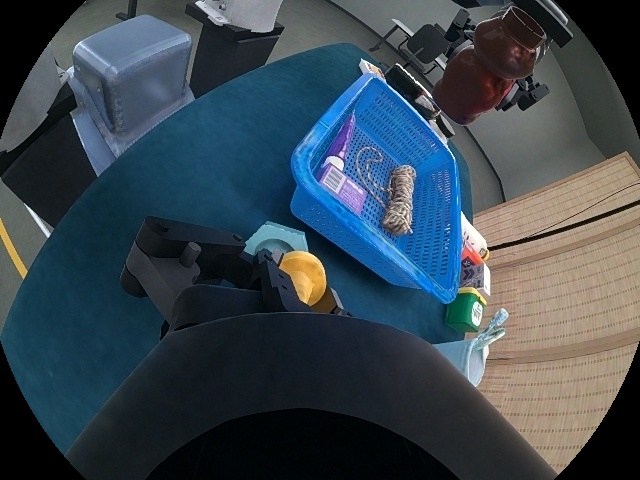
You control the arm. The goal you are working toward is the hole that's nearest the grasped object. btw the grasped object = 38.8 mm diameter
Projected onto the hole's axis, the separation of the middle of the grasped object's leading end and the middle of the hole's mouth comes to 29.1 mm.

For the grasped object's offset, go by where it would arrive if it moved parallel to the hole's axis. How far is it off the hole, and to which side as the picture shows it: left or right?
22 mm to the right
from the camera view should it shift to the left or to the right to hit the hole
to the left
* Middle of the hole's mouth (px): [274, 262]
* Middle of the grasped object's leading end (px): [298, 275]
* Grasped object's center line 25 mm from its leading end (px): [296, 289]
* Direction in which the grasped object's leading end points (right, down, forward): [-0.03, -0.21, 0.98]
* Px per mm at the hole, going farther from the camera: 1.1
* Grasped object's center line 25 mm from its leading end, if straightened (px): [296, 289]
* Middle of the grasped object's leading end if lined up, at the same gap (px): [268, 274]
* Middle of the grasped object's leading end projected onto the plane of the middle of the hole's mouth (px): [301, 262]
